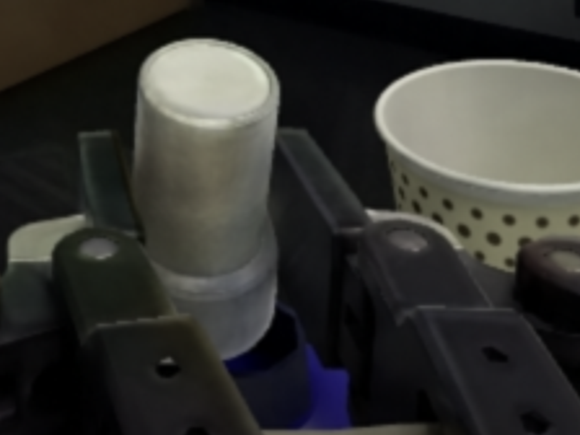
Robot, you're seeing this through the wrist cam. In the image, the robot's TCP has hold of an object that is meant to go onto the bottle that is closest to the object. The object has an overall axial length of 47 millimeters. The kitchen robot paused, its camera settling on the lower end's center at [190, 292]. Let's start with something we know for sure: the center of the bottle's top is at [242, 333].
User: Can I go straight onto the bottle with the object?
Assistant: Not yet. Tilt the object's top 9° left and 14° to the far side, pivoting on its lower end. Move the object 8.2 mm right. Then slide it straight on.

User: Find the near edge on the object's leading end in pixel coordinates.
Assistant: [193, 365]

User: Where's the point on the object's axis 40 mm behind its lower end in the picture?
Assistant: [206, 113]

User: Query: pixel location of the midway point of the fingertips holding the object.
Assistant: [188, 180]

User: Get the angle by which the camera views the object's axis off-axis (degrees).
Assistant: 41°

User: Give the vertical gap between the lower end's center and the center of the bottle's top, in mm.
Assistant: 9.9 mm

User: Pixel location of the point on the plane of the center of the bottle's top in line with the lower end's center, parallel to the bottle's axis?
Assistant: [196, 340]
